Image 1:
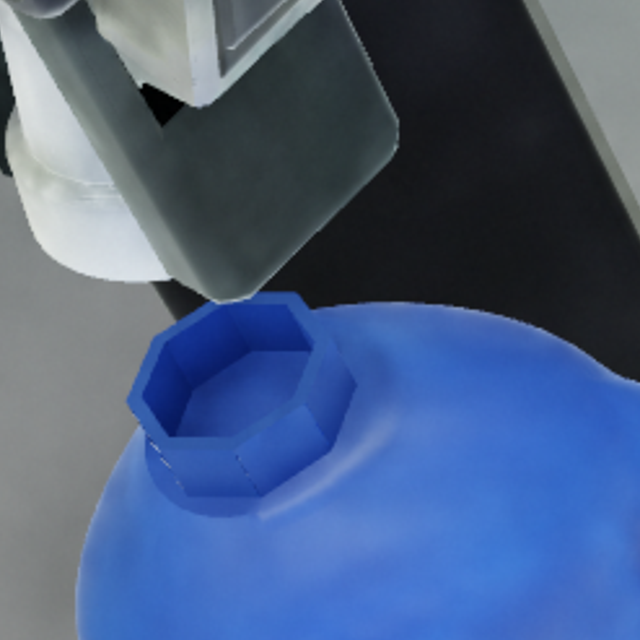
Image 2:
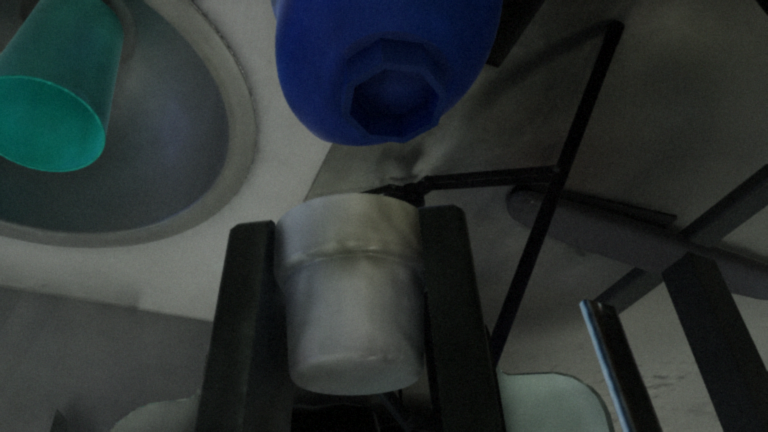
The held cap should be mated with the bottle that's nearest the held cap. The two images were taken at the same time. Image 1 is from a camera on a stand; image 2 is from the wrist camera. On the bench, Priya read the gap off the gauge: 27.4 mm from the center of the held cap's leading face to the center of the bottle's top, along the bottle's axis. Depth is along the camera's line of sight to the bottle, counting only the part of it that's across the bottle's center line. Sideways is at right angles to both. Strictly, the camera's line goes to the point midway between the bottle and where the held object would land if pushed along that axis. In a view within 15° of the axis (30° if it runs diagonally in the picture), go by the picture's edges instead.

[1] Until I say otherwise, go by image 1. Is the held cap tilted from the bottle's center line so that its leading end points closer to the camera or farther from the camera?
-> Closer
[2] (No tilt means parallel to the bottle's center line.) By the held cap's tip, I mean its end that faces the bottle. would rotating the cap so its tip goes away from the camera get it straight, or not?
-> yes
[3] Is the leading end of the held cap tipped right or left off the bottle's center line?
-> Left
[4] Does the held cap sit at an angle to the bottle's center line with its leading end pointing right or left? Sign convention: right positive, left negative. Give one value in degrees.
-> -12
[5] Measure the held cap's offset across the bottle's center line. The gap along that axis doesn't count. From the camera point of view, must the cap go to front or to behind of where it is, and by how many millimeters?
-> To behind, 7.4 mm
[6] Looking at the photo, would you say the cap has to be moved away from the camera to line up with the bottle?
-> Yes
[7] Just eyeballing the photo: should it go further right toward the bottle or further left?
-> It should go further left.
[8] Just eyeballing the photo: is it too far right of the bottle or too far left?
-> It's too far right.
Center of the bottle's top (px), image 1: (227, 369)
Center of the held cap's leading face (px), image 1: (175, 188)
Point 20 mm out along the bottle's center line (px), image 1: (137, 223)
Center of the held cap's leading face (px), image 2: (353, 231)
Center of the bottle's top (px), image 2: (394, 105)
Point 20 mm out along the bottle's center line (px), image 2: (402, 184)
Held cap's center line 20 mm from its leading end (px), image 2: (356, 355)
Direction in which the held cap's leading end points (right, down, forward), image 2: [-0.04, -0.87, 0.48]
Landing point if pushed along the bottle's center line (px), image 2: (349, 117)
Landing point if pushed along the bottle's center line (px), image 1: (297, 392)
